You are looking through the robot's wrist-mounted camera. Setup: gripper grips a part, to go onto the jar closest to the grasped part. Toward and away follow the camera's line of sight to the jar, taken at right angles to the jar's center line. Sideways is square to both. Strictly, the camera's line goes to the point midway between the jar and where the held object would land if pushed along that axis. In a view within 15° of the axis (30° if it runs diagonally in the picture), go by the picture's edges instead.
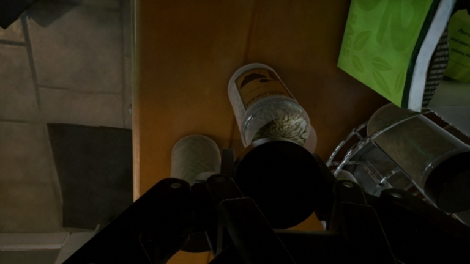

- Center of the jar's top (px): (278, 136)
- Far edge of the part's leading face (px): (291, 215)
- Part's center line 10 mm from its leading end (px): (277, 185)
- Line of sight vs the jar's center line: 36.3 degrees
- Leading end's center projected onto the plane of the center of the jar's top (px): (260, 144)
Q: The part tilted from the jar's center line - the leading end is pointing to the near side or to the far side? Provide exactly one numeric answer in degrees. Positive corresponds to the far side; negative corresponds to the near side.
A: 23.5
